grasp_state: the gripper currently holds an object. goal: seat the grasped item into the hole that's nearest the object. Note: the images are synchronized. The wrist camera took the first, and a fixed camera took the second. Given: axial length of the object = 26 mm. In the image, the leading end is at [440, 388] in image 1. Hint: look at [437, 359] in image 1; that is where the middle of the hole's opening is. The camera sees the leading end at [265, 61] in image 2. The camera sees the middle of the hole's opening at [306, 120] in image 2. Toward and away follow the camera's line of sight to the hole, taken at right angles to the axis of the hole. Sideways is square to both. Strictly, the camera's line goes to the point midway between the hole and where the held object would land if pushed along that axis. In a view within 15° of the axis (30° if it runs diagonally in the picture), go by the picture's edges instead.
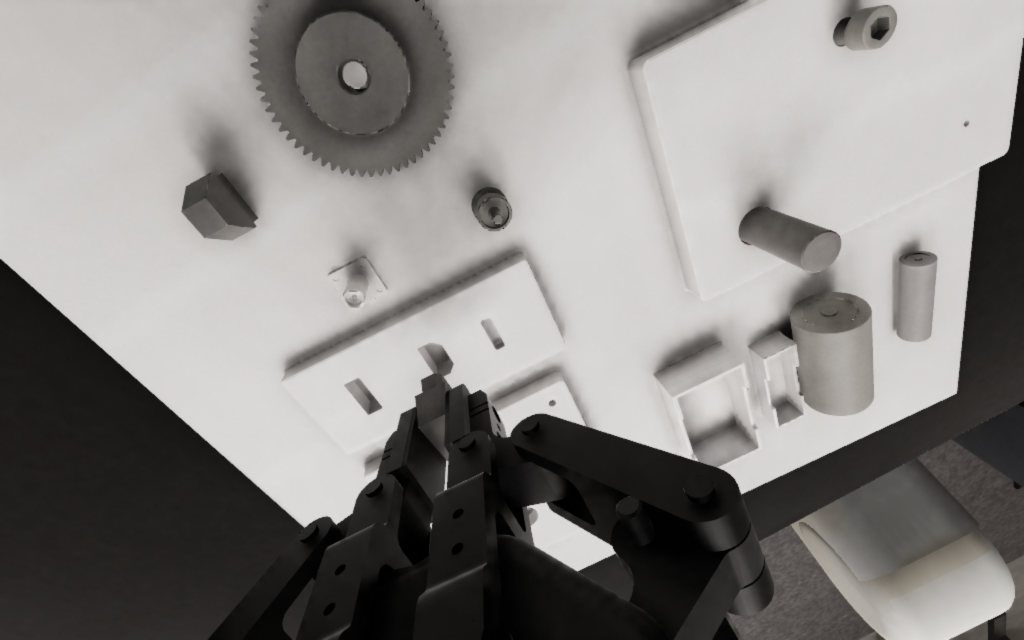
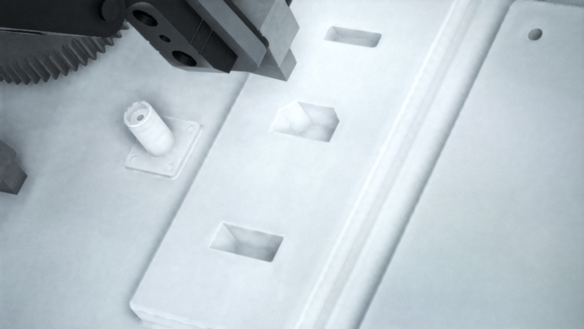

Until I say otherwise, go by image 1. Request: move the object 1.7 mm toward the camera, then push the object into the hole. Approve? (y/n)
No. That move goes the wrong way. Tilt the object's back end 3 deg left and 6 deg toward the camera, pivoting on its leading end. Move the object 1.7 mm away from the camera. Then guide it straight in.
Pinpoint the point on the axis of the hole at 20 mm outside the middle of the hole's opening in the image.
[439, 385]
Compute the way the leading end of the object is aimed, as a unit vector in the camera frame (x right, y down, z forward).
[-0.24, -0.54, 0.81]
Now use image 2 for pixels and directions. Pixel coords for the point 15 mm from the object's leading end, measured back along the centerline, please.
[246, 27]
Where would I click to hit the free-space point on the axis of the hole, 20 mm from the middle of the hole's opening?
[275, 76]
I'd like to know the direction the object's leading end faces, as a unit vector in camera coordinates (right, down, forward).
[0.29, 0.52, 0.80]
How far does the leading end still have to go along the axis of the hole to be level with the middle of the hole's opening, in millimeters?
24.7 mm
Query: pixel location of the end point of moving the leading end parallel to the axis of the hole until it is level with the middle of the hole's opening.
[303, 116]
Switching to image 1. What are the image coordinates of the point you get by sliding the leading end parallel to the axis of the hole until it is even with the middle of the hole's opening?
[437, 356]
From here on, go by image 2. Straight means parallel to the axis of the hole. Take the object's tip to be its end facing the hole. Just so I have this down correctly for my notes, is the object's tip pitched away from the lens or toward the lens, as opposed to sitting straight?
Away
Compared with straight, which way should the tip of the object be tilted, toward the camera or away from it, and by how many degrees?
Toward the camera, 5°
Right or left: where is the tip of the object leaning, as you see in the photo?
left
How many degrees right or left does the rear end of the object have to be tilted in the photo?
4° left.
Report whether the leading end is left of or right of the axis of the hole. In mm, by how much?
0.2 mm left
